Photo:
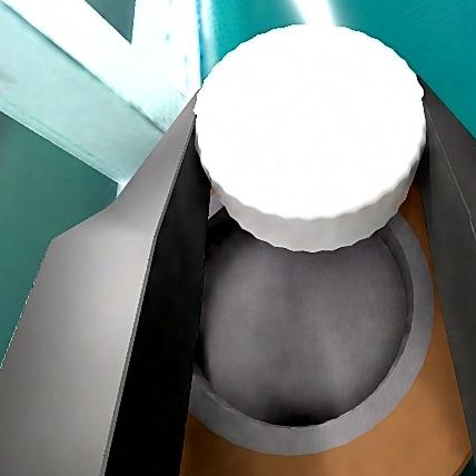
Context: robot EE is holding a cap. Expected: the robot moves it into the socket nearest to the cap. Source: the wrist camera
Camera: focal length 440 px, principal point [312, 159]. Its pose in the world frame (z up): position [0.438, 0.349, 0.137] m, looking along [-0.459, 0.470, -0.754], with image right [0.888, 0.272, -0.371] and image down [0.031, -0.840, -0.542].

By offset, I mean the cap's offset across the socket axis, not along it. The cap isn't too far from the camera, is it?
Yes, it is.
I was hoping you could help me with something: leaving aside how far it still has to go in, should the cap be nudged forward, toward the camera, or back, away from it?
forward
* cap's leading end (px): [312, 154]
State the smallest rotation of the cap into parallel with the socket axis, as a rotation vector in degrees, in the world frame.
[0, 0, 0]
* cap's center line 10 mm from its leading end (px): [310, 124]
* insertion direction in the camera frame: [0.03, 0.50, 0.87]
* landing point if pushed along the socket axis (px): [314, 179]
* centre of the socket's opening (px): [292, 288]
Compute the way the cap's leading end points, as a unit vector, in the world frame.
[-0.35, 0.01, -0.94]
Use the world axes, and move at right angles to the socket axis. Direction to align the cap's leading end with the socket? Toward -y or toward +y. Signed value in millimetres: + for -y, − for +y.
22.0
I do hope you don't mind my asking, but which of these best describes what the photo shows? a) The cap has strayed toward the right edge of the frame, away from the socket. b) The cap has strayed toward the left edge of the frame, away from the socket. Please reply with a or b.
a
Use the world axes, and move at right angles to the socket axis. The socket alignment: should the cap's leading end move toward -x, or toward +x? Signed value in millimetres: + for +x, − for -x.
2.0
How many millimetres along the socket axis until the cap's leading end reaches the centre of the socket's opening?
Can't tell exactly from nearly end-on: roughly 2 to 13 mm. A side view would help.
